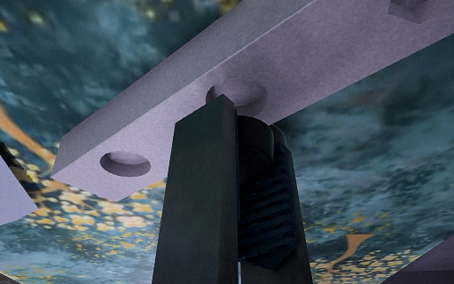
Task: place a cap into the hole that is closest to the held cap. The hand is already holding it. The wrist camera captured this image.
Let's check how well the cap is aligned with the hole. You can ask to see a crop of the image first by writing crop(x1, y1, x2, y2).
crop(190, 50, 310, 170)
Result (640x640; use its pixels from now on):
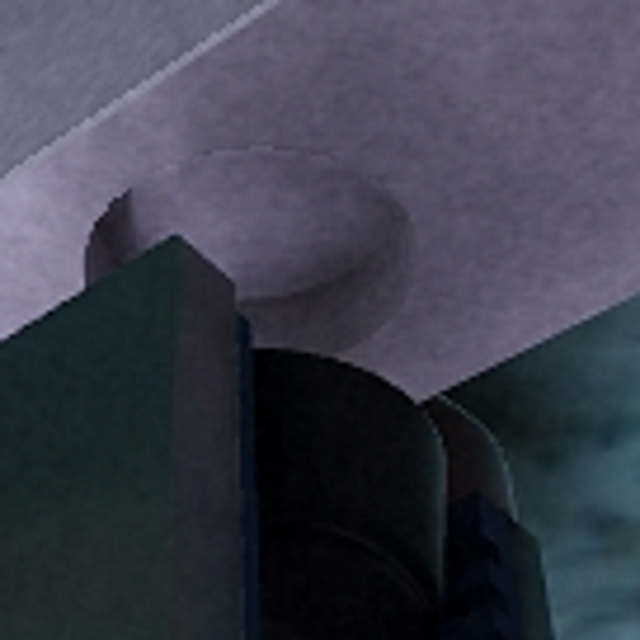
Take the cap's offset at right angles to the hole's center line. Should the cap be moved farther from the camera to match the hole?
Yes
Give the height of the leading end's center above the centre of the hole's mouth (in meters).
0.020 m
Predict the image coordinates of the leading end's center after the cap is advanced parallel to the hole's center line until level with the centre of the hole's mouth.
(250, 252)
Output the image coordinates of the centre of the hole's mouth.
(251, 269)
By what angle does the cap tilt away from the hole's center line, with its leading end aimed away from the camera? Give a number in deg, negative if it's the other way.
1
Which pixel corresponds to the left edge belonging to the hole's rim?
(83, 280)
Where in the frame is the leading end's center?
(263, 459)
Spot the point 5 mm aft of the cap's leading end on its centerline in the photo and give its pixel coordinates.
(260, 517)
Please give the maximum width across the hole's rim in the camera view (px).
336 px
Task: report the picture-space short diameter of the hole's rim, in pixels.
225 px
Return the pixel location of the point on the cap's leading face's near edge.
(256, 344)
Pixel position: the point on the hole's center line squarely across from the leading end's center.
(263, 476)
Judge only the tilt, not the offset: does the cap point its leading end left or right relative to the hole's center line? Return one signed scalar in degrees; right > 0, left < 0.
5
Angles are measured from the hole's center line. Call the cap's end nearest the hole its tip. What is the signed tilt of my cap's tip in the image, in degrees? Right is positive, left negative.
5°
